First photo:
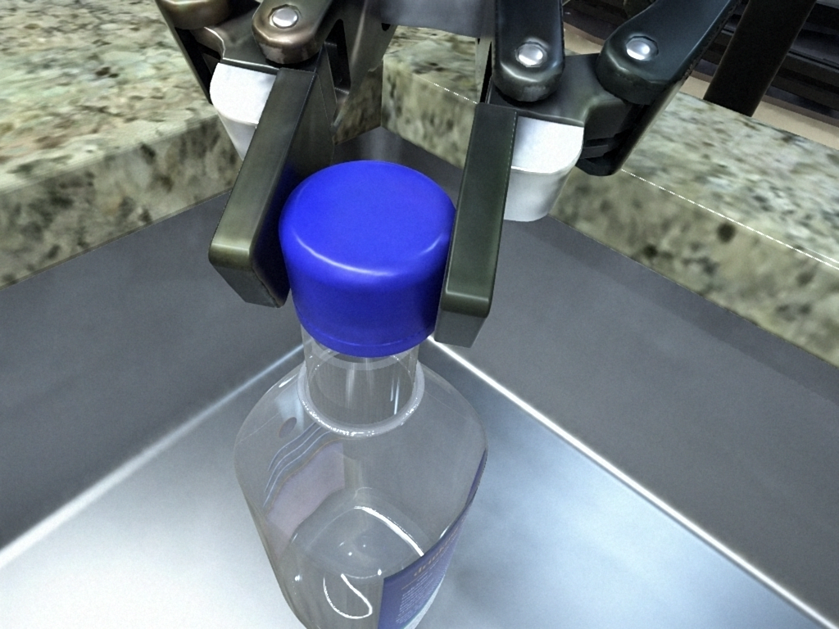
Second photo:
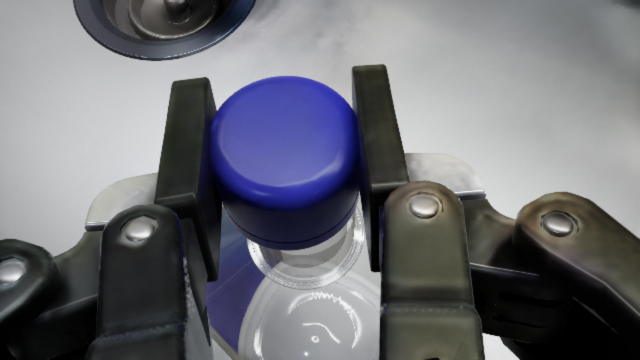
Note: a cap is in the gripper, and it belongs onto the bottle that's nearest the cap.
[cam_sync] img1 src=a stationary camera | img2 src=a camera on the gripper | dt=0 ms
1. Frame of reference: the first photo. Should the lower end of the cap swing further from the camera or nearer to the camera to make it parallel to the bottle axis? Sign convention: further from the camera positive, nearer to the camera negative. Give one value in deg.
-6
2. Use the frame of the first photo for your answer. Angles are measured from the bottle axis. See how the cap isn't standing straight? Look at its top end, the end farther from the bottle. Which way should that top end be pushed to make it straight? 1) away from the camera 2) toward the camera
1
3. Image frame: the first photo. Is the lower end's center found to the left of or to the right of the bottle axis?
right
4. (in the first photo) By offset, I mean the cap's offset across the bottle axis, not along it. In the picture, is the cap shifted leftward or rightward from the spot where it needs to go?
It's shifted rightward.
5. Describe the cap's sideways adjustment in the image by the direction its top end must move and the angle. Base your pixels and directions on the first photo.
Right, 2°
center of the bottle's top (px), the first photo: [362, 322]
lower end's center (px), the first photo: [371, 294]
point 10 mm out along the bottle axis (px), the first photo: [362, 288]
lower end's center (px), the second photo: [290, 187]
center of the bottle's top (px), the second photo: [301, 202]
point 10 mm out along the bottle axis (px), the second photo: [298, 185]
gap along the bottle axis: 8.9 mm
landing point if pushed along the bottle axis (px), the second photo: [293, 202]
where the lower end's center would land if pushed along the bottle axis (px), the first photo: [370, 324]
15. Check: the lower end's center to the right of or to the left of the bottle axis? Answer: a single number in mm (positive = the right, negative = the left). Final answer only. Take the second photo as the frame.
-1.7
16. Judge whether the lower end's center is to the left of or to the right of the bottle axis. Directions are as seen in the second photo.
left
